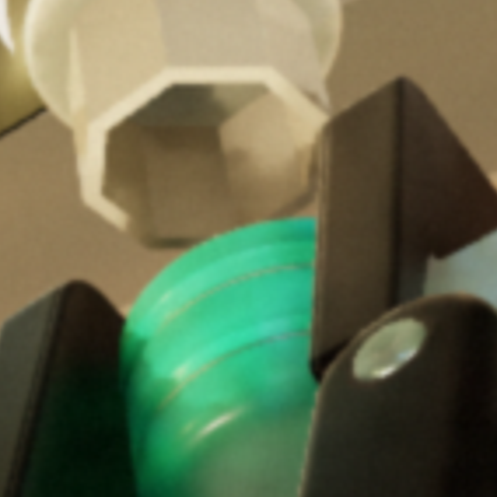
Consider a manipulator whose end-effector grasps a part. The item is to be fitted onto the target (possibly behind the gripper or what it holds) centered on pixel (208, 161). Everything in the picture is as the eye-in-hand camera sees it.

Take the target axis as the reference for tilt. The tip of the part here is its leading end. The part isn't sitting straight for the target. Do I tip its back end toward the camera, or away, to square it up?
Away
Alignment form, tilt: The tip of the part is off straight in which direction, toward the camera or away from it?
The tip is off straight by 3° away from the camera.
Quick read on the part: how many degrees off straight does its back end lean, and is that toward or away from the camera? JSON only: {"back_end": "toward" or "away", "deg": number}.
{"back_end": "toward", "deg": 3}
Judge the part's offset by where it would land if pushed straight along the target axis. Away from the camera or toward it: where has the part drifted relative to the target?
Away from it
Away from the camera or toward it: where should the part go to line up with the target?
Toward it
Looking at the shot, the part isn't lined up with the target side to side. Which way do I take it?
Left
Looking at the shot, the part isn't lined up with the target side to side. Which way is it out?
Right
